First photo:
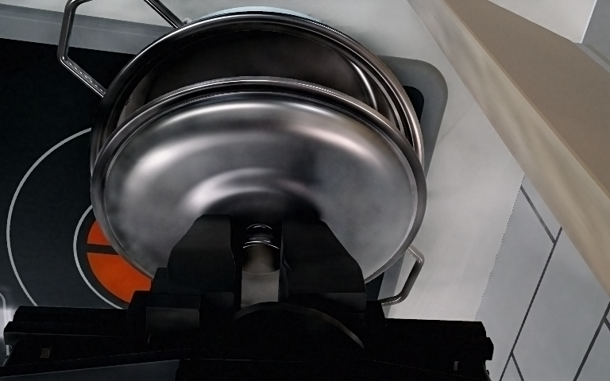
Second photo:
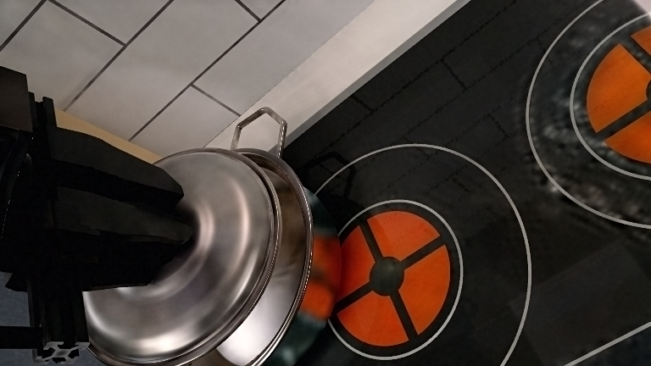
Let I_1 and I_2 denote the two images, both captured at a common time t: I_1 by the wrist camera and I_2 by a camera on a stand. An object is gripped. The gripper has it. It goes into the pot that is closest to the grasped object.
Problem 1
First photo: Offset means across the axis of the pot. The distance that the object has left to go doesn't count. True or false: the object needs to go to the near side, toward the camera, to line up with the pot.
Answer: False

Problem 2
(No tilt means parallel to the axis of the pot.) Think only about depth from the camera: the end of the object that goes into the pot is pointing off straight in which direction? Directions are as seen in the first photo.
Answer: Toward the camera

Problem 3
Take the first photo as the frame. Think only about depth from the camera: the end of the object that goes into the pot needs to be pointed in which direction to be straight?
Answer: Away from the camera

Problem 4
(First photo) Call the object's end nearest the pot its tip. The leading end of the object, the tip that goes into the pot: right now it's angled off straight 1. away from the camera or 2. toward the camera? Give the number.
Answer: 2

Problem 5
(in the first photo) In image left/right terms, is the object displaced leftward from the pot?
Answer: No
